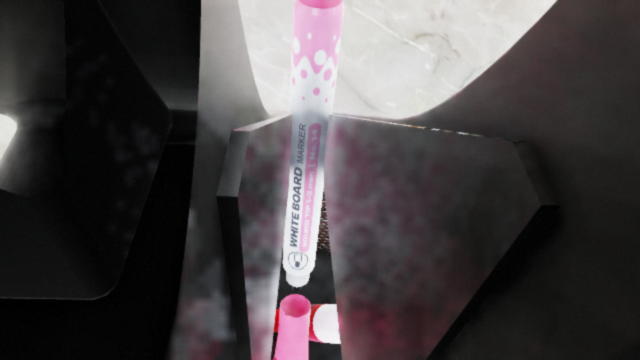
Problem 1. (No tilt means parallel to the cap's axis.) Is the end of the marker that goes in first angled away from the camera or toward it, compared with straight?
away
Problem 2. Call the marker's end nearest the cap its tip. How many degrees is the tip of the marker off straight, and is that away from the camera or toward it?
9°, away from the camera
